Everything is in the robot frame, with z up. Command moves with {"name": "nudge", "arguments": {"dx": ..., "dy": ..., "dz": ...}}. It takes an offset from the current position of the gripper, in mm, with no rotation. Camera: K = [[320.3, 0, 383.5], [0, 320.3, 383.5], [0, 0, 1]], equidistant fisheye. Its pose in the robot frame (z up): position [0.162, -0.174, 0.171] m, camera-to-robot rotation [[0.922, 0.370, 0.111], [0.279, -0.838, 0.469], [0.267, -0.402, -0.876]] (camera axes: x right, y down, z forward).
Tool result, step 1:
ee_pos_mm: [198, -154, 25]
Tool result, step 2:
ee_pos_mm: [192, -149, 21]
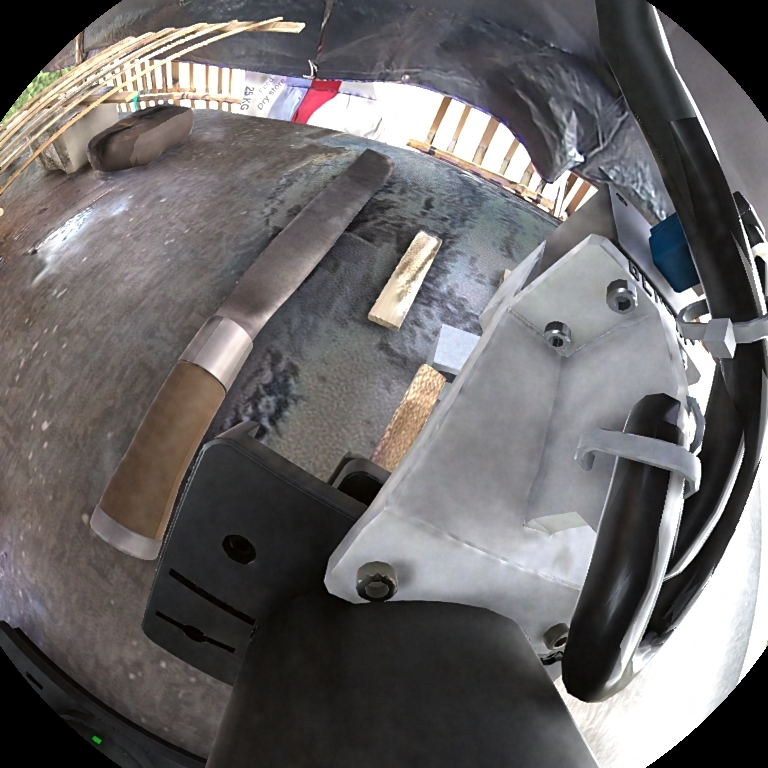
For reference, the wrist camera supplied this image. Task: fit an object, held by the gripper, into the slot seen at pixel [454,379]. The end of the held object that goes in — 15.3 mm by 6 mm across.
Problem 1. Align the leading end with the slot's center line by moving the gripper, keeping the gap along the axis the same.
{"name": "nudge", "arguments": {"dx": 14, "dy": 0, "dz": -6}}
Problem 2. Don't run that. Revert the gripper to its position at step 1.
{"name": "nudge", "arguments": {"dx": 6, "dy": -5, "dz": 4}}
